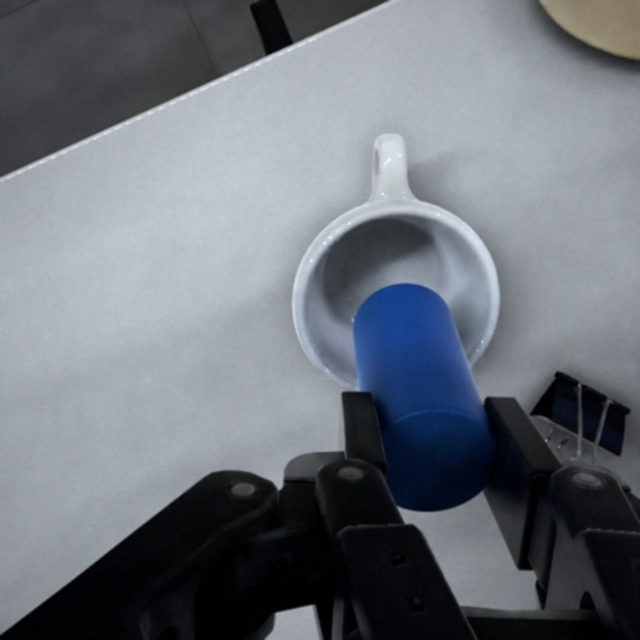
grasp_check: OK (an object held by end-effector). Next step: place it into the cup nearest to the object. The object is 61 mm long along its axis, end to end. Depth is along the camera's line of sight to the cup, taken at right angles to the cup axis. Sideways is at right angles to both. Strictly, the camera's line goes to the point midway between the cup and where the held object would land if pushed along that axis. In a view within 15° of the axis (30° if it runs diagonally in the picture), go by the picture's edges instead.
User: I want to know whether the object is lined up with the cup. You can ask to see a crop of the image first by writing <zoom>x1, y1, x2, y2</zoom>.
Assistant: <zoom>220, 140, 610, 530</zoom>
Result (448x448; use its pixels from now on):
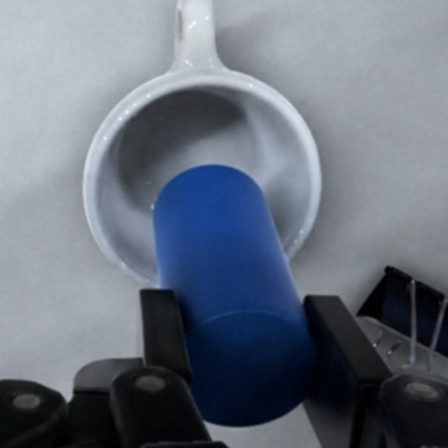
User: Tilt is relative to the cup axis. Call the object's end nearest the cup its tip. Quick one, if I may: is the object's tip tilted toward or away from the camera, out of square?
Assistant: Toward
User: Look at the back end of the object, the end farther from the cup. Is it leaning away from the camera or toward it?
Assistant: Away
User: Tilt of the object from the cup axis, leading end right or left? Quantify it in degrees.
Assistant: Right, 7.0°
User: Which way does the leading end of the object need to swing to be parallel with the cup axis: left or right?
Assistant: Left
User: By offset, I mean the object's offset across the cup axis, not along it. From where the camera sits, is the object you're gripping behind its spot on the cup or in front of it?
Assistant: Behind
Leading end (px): x=209, y=215
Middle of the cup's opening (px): x=205, y=194
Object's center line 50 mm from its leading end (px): x=236, y=336
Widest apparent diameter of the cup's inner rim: 217 px
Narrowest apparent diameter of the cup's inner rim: 202 px
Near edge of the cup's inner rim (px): x=157, y=98
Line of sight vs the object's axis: 30.4°
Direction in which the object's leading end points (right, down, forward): [-0.01, -0.49, 0.87]
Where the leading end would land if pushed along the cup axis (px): x=206, y=208
